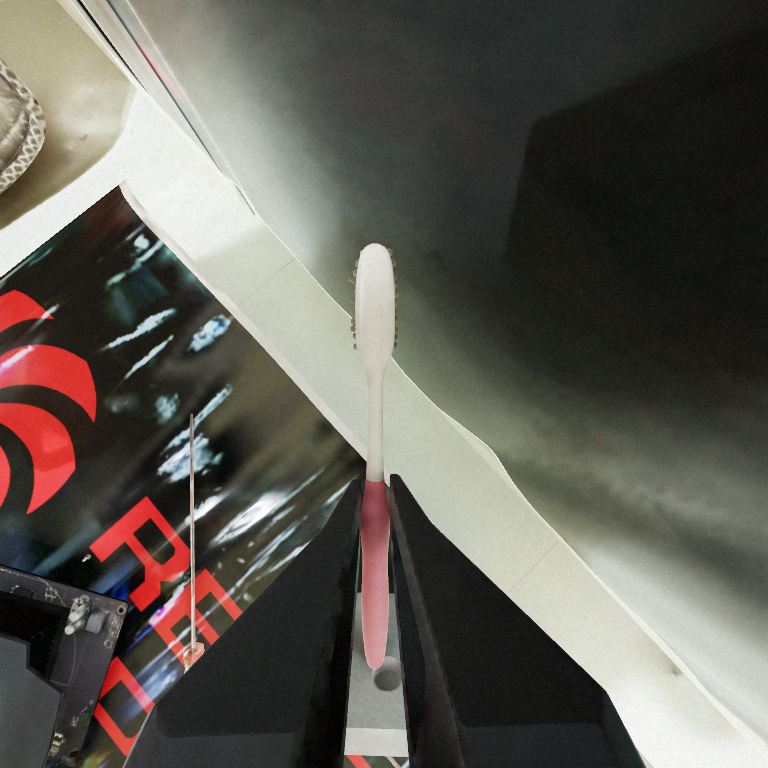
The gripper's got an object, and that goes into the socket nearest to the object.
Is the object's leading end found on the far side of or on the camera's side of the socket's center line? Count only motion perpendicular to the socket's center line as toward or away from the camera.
far side
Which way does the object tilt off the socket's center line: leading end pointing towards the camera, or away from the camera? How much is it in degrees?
away, 1°
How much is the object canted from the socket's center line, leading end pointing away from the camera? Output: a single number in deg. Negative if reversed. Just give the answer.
1
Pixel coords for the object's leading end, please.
(375, 666)
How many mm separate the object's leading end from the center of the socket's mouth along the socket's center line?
2.4 mm
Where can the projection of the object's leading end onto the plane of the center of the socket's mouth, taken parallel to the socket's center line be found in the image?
(375, 669)
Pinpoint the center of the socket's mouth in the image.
(387, 673)
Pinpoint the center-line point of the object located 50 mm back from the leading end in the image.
(374, 595)
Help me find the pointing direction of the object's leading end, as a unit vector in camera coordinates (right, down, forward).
[-0.01, 0.94, 0.35]
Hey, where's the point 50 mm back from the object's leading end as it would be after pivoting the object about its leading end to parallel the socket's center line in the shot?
(373, 592)
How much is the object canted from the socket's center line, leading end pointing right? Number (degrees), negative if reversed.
-1
